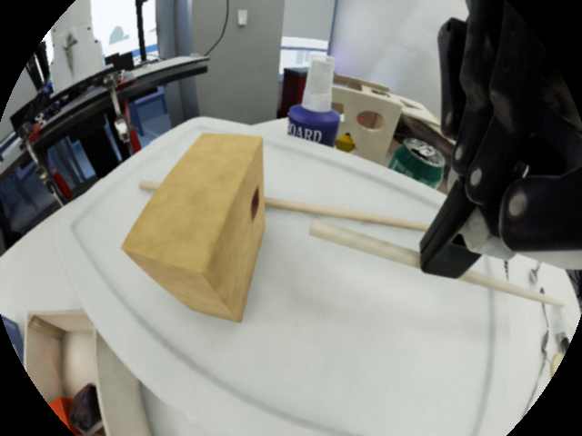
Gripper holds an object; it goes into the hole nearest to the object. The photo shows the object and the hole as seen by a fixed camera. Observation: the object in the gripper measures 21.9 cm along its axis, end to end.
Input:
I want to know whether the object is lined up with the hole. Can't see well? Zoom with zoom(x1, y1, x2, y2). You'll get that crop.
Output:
zoom(210, 150, 380, 320)
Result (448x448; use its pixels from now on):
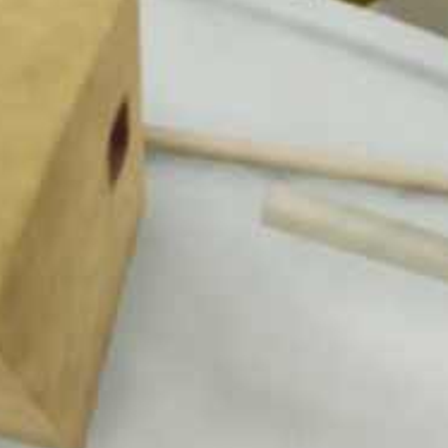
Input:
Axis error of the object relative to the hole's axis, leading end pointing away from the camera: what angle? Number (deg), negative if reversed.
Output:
7
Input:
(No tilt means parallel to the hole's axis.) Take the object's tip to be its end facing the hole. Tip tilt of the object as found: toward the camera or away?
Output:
As found, the tip is tilted 7° away from the camera.
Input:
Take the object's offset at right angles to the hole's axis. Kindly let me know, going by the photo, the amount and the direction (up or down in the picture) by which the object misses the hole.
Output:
Down, 5.3 mm
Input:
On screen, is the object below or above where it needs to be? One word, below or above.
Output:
below
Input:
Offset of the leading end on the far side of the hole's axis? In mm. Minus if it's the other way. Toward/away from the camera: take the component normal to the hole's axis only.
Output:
5.6
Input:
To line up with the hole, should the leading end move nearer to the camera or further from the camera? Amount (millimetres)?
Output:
nearer, 5.6 mm
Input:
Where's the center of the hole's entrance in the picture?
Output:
x=119, y=142
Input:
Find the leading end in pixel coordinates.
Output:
x=266, y=202
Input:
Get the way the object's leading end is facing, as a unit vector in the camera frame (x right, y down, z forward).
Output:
[-0.94, -0.30, 0.16]
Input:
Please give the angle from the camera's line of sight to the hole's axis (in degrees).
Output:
78°
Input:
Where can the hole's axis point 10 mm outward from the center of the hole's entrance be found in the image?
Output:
x=188, y=153
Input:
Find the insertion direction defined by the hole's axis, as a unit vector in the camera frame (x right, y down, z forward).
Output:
[-0.99, -0.15, 0.03]
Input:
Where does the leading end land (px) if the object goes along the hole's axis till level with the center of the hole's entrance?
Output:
x=121, y=179
